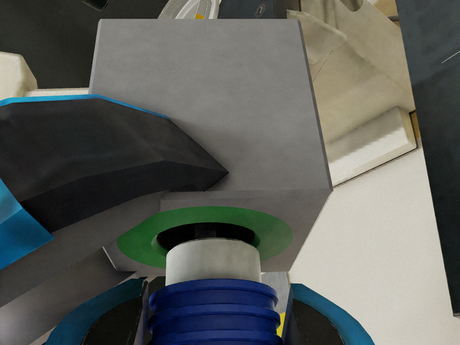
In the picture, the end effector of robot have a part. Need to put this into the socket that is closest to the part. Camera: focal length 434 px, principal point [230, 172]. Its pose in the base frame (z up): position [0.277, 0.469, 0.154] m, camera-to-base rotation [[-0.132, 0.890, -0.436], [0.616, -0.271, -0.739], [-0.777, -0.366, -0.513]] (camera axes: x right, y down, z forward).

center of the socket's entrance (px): [205, 243]
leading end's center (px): [213, 254]
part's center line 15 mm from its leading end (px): [214, 297]
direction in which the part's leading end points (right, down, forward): [-0.04, -0.86, 0.52]
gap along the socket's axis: 1 mm
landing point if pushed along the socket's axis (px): [212, 250]
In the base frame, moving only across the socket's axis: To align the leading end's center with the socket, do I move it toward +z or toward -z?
+z
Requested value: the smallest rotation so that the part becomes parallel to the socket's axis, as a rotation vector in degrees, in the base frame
[0, 2, 0]
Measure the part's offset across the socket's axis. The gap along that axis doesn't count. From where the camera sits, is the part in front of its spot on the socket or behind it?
behind
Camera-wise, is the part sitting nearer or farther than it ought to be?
farther
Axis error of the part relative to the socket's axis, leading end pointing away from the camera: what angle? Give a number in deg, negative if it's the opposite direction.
1.1
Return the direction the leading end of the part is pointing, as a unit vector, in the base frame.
[-0.98, -0.18, 0.08]
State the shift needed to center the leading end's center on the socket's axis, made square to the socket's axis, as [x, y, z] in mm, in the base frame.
[-0.1, 4.4, 6.3]
